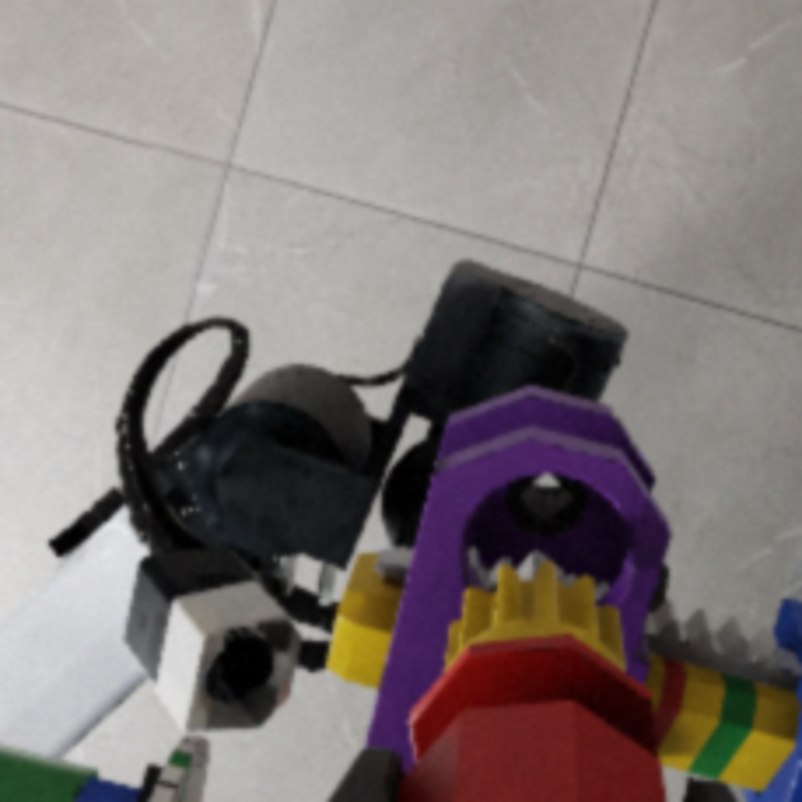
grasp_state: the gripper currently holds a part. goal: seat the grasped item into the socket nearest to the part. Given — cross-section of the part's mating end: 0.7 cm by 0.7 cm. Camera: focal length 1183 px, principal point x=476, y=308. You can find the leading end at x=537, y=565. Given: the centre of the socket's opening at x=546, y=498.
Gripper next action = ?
Swing the part's back end 6° to the near side, pivoting on its leading end. Turn it 8° clockwise, as seen from its back end. Shift the part 2 mm right and 4 mm to the near side. Then push it straight in.
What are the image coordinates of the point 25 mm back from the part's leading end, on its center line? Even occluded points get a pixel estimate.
x=536, y=645
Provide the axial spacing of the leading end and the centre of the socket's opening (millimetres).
22
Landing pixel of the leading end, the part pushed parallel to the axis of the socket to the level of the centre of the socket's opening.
x=536, y=520
